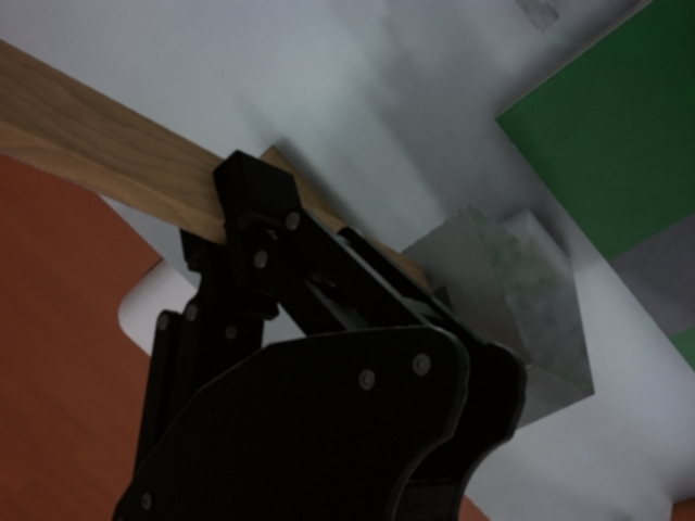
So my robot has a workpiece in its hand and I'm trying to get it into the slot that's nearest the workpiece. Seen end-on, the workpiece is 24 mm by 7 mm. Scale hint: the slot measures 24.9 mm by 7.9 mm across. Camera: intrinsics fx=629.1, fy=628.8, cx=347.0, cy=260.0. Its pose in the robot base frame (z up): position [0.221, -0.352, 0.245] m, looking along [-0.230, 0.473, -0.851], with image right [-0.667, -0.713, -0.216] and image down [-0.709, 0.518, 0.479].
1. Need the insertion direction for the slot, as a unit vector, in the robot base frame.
[-0.84, 0.00, -0.54]
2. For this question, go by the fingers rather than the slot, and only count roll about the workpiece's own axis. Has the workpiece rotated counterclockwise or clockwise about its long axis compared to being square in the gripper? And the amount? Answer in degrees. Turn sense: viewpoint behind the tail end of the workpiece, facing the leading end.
Counterclockwise, 7°
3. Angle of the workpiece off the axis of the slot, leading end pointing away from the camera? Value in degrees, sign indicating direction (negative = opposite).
1
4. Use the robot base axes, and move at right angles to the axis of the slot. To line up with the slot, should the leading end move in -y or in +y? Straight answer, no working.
-y
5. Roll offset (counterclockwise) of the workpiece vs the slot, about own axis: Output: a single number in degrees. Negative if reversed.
6
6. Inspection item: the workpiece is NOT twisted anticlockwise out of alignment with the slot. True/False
False
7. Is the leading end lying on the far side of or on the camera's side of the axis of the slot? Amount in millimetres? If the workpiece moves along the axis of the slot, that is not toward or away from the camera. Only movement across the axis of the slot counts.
Far side, 12 mm
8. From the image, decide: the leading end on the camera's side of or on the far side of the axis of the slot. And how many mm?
Far side, 12 mm
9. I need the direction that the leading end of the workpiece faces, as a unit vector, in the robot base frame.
[-0.83, 0.00, -0.56]
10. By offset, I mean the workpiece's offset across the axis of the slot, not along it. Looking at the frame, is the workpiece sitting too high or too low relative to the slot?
Too high
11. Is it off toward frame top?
Yes
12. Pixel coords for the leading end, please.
(423, 296)
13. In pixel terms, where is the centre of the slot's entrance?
(445, 323)
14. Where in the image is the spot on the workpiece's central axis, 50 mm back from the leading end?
(311, 243)
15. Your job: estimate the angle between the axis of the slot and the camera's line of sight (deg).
39°
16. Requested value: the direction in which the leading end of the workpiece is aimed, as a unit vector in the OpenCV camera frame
[0.67, 0.32, 0.67]
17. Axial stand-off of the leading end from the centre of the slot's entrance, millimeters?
1 mm
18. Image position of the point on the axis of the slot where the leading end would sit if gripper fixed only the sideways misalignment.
(443, 322)
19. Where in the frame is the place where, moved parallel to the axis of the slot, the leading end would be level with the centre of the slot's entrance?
(425, 297)
